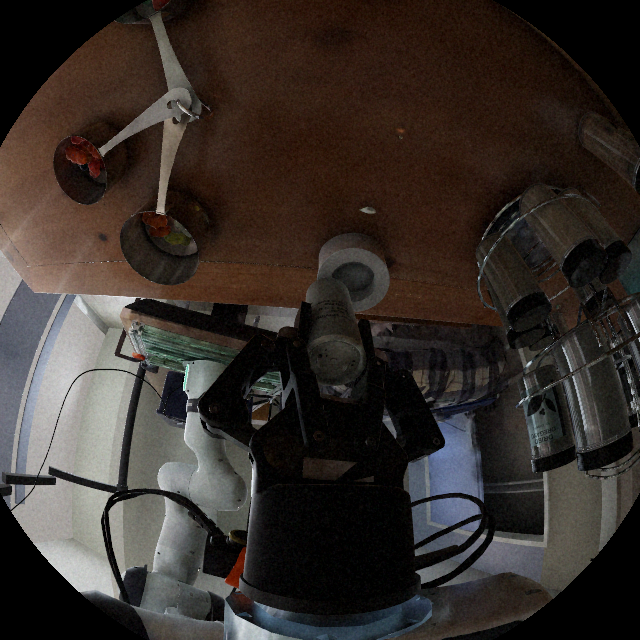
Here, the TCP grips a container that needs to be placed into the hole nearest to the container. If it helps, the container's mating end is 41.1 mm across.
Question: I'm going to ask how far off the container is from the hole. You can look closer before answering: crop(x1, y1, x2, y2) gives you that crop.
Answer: crop(220, 240, 430, 450)
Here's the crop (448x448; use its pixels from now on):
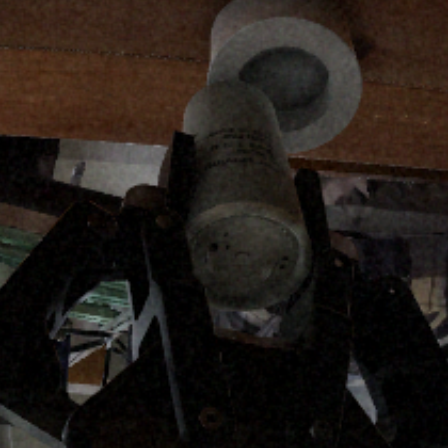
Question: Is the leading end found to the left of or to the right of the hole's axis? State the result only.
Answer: Left
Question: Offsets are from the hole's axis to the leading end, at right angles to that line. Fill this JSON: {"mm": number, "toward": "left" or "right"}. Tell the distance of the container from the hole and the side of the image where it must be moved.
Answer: {"mm": 23.7, "toward": "right"}
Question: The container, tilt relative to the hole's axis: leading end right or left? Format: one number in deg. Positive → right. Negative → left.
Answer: -6.3
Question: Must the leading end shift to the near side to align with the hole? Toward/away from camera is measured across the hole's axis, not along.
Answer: Yes
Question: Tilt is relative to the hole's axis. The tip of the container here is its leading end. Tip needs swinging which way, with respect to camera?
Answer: Toward the camera.
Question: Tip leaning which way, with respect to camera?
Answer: Away from the camera.
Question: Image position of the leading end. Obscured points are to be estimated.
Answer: (229, 121)
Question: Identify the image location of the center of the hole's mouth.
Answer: (284, 90)
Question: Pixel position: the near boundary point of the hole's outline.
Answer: (287, 46)
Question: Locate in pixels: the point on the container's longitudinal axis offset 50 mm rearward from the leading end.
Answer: (236, 181)
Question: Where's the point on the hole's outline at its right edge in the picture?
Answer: (333, 93)
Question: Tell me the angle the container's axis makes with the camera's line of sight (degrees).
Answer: 26.2 deg
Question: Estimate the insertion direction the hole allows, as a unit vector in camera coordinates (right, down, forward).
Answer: [0.09, -0.62, 0.78]
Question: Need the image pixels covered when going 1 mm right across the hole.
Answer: 2.3
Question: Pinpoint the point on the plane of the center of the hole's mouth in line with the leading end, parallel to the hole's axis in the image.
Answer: (230, 115)
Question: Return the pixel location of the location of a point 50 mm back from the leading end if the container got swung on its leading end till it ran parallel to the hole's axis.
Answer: (221, 194)
